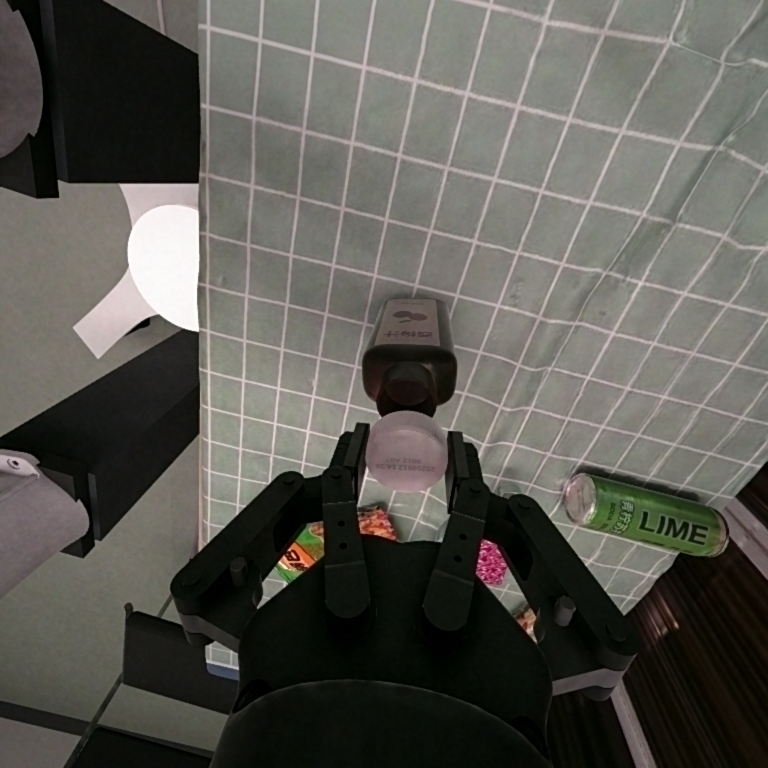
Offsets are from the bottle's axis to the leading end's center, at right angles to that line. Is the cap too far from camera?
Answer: Yes

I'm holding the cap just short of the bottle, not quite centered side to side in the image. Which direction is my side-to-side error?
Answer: Rightward.

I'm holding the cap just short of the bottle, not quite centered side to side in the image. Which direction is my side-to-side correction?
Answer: Leftward.
